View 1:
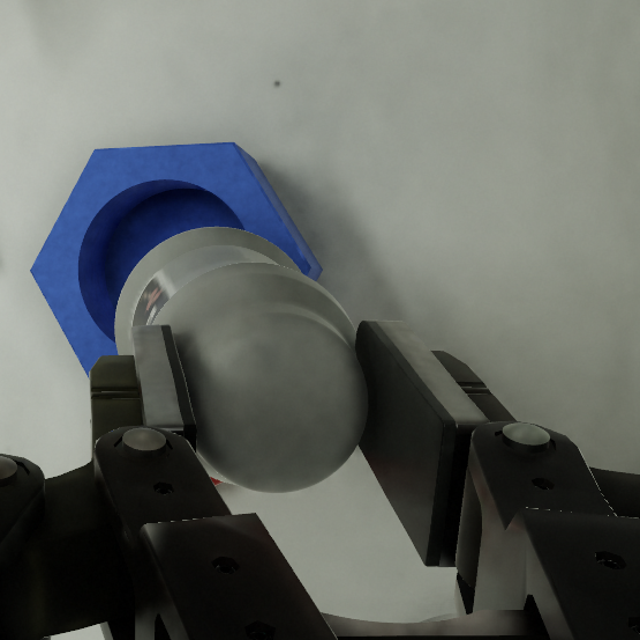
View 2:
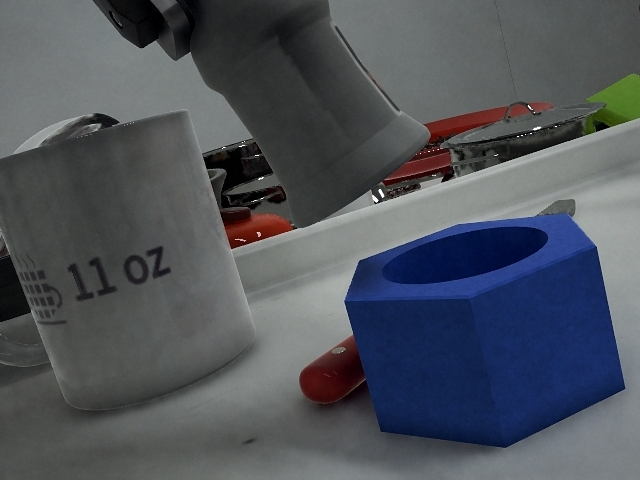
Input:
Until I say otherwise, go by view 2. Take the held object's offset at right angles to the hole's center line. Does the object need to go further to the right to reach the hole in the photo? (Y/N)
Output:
Y
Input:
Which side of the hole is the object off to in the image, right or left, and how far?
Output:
Left, 21.0 mm
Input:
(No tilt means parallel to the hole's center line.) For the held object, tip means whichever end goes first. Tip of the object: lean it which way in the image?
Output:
Left
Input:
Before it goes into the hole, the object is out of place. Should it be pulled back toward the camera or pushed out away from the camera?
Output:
Pulled back
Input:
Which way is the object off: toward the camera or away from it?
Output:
Away from the camera, 4.5 mm.
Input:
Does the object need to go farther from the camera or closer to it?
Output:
Closer to the camera, by 4.5 mm.
